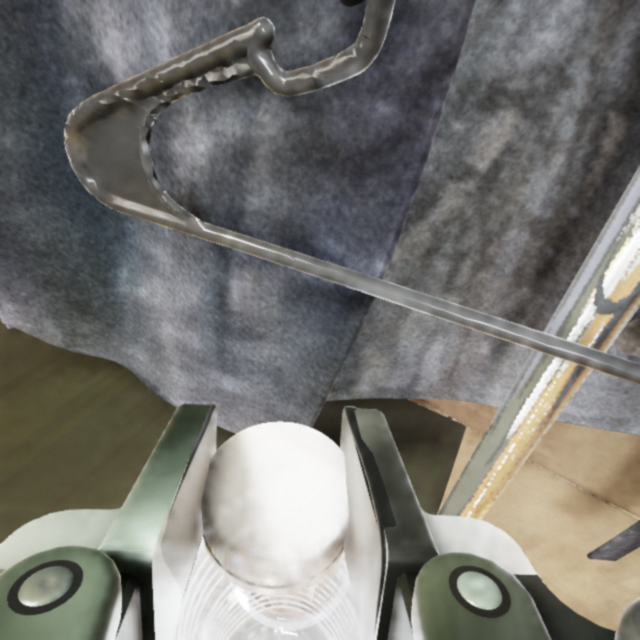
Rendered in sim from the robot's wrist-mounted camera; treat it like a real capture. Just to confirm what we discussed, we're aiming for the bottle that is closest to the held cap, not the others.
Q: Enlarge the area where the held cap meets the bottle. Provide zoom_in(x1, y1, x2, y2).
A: zoom_in(130, 340, 430, 640)
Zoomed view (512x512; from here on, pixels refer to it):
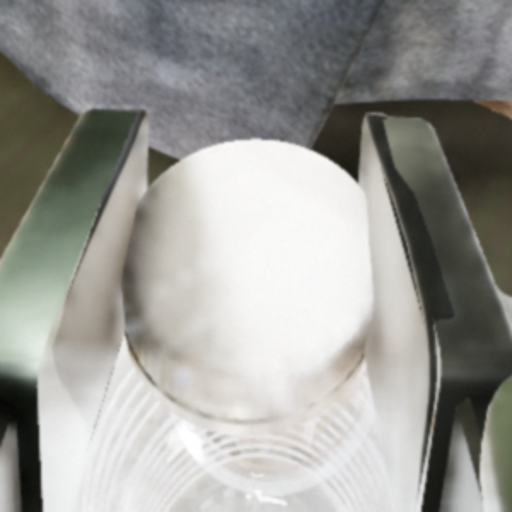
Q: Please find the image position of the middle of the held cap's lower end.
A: (252, 298)
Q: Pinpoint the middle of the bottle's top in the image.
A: (279, 329)
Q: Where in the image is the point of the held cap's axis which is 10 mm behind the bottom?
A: (254, 248)
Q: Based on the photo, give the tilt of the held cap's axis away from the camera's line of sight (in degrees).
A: 29 deg
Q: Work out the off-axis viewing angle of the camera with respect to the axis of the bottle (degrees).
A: 22 deg
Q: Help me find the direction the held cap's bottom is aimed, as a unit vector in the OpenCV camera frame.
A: [-0.08, 0.80, 0.59]
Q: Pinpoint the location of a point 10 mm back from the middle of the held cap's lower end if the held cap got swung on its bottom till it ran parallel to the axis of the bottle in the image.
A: (254, 255)
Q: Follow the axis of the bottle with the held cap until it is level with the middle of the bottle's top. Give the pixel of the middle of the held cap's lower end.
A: (250, 345)
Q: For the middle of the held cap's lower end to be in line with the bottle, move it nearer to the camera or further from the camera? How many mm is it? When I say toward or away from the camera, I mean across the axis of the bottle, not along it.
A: further, 2.1 mm
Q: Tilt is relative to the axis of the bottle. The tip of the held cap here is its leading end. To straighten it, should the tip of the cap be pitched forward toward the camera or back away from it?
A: The tip should be pitched back away from the camera.
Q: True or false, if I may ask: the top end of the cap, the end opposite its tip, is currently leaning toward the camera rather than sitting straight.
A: False
